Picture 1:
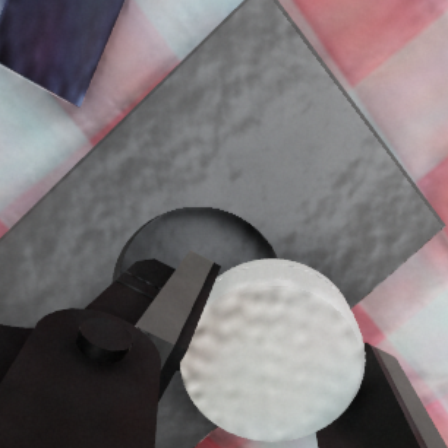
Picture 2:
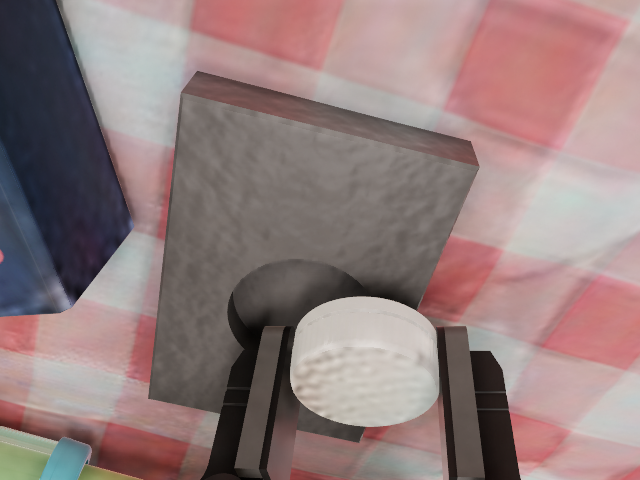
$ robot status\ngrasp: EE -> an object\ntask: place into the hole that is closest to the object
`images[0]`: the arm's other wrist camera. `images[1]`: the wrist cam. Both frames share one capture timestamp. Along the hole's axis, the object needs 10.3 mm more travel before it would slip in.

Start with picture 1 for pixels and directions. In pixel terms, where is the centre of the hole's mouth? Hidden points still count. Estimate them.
[200, 293]
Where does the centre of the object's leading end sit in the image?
[271, 337]
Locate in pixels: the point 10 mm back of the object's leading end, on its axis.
[272, 360]
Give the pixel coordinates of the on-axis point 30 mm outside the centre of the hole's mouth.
[194, 335]
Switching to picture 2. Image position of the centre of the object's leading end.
[366, 343]
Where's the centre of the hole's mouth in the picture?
[301, 320]
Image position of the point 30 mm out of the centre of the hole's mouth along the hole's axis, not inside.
[289, 408]
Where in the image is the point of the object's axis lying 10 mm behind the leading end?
[364, 377]
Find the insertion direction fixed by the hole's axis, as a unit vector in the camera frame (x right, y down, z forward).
[0.07, -0.55, 0.83]
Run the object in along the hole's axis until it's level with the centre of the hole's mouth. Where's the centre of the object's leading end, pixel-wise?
[366, 316]
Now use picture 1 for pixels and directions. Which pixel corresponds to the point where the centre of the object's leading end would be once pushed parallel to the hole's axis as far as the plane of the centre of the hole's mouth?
[265, 323]
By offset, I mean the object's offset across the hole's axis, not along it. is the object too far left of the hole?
no
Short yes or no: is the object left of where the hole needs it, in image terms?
No
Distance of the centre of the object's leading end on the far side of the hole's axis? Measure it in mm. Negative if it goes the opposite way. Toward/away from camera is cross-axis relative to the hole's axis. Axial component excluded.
10.0
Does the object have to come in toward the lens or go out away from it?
in
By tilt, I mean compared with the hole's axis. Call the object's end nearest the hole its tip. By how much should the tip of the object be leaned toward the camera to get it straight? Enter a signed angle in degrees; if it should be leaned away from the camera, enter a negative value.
-6°
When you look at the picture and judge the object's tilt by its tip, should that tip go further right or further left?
The tip should go further left.
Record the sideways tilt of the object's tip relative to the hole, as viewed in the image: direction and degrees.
Right, 8°
